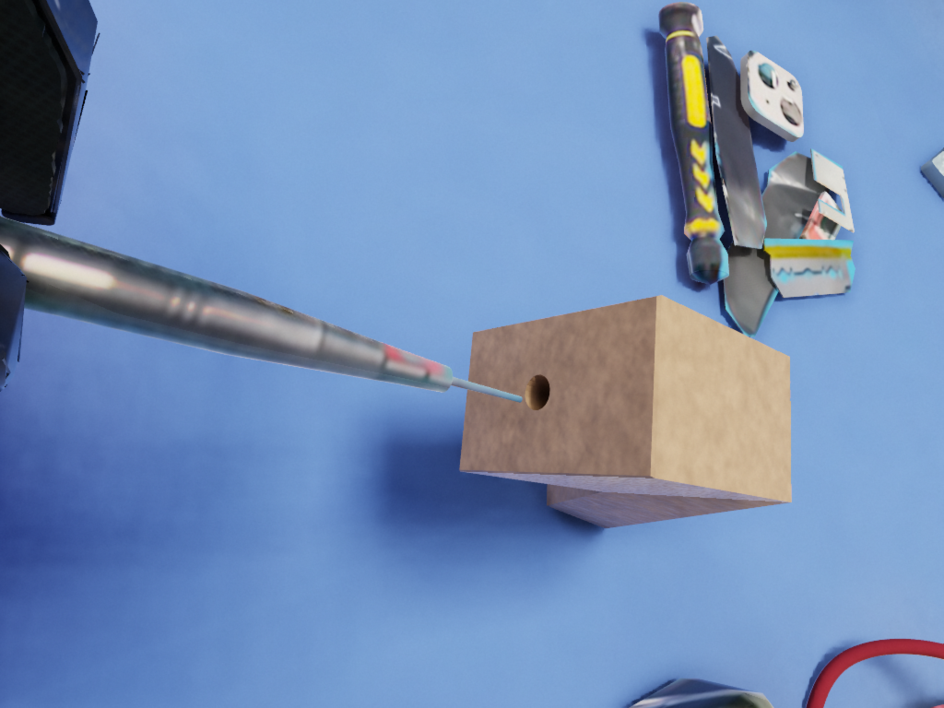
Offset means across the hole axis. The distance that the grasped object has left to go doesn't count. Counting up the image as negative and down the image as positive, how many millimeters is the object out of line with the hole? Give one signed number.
+2.2 mm
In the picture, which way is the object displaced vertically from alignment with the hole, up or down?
Down
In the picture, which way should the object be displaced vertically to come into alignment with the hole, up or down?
Up
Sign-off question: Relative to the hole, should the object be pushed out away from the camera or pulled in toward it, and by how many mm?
In toward the camera, 1.8 mm
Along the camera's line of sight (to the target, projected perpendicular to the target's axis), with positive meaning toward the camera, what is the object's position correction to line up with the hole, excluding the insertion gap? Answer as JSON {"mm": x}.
{"mm": 1.8}
